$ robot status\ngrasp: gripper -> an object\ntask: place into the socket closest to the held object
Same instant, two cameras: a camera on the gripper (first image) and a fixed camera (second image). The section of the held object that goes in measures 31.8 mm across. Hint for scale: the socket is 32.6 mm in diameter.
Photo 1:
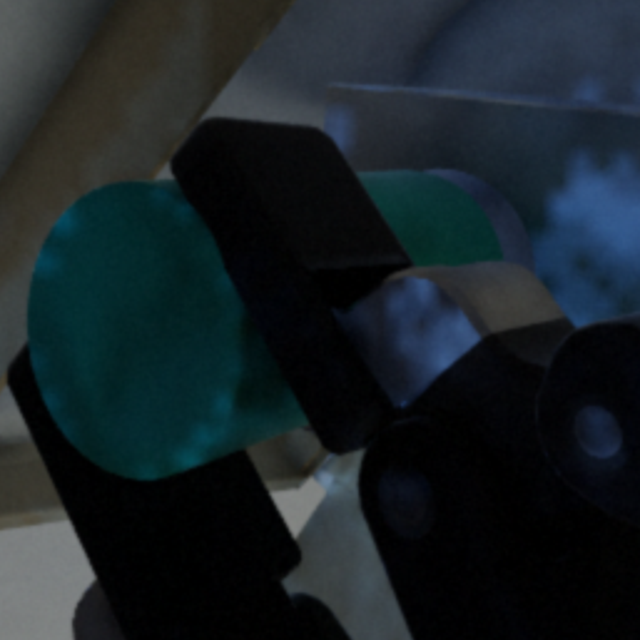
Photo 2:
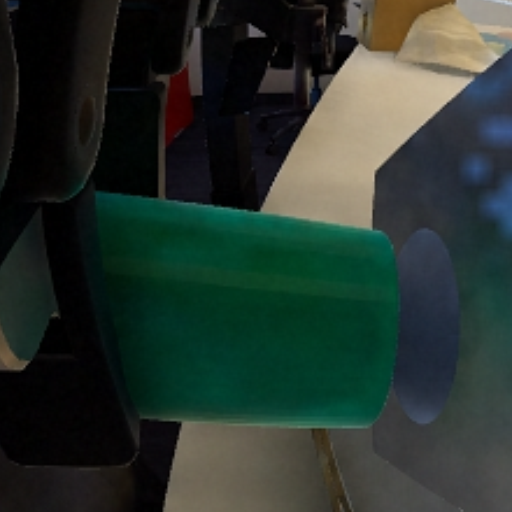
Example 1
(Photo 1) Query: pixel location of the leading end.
(415, 270)

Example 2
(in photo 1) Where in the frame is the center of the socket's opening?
(446, 268)

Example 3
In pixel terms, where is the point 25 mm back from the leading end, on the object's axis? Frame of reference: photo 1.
(320, 291)

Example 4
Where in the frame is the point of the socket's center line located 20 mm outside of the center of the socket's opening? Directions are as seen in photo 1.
(372, 284)

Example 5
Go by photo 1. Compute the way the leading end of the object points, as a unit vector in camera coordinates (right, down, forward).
[0.47, 0.02, 0.88]

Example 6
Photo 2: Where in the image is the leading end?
(368, 329)

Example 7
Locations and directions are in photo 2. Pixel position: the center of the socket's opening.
(415, 326)

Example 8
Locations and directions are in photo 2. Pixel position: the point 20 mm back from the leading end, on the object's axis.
(246, 318)

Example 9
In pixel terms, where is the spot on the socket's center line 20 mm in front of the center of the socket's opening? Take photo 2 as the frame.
(297, 324)

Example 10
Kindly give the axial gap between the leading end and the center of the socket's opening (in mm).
8.1

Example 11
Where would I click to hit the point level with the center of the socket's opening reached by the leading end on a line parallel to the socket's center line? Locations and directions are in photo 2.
(414, 330)

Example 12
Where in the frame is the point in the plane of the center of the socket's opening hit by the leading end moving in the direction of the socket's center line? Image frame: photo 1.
(443, 264)

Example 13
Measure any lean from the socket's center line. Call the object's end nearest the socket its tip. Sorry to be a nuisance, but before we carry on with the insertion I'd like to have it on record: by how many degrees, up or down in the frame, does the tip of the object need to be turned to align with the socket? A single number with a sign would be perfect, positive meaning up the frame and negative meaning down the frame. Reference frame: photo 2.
+4°
